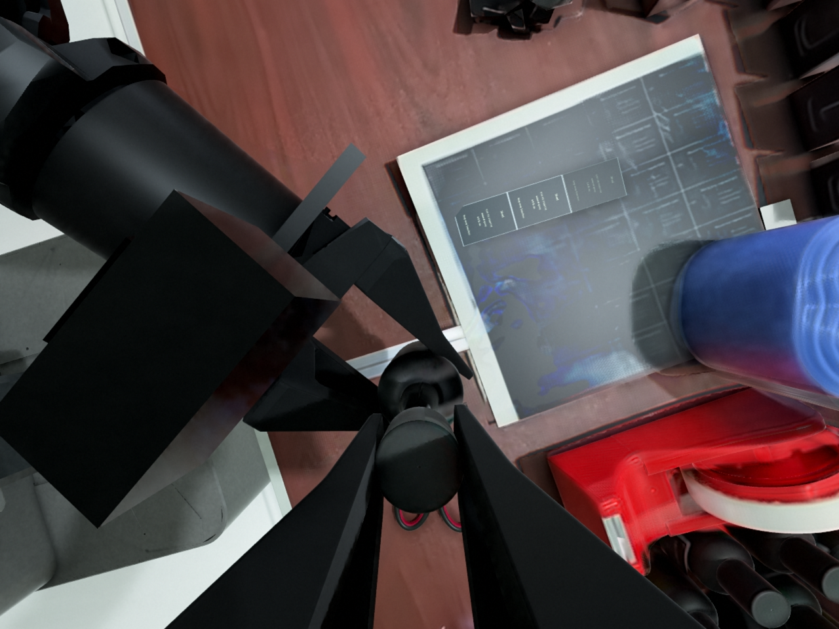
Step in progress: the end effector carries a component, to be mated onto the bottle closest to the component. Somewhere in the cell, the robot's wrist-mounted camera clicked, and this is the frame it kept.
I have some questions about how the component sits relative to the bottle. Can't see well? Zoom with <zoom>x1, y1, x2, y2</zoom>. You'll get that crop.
<zoom>320, 350, 480, 510</zoom>
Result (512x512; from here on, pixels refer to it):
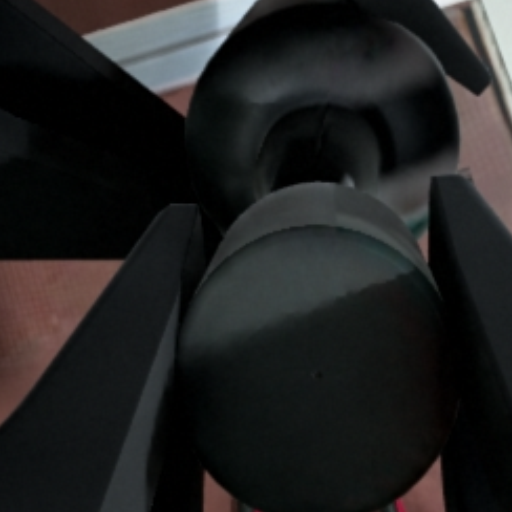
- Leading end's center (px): (319,294)
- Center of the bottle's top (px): (310,212)
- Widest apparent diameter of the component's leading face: 229 px
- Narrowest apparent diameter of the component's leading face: 221 px
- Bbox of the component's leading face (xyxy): [209, 181, 430, 410]
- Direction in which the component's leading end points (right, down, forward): [0.01, 0.12, 0.99]
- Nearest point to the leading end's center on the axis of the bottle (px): (304,245)
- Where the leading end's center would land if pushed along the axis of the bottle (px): (324,258)

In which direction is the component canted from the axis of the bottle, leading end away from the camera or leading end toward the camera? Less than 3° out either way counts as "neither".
Away

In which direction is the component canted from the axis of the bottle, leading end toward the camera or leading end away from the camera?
Away

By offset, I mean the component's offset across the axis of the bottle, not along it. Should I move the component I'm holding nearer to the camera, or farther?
I should move it nearer.

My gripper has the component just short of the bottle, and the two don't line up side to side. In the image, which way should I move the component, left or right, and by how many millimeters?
Left, 2.1 mm

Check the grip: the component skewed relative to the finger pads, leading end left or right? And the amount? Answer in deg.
0°
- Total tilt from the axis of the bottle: 9°
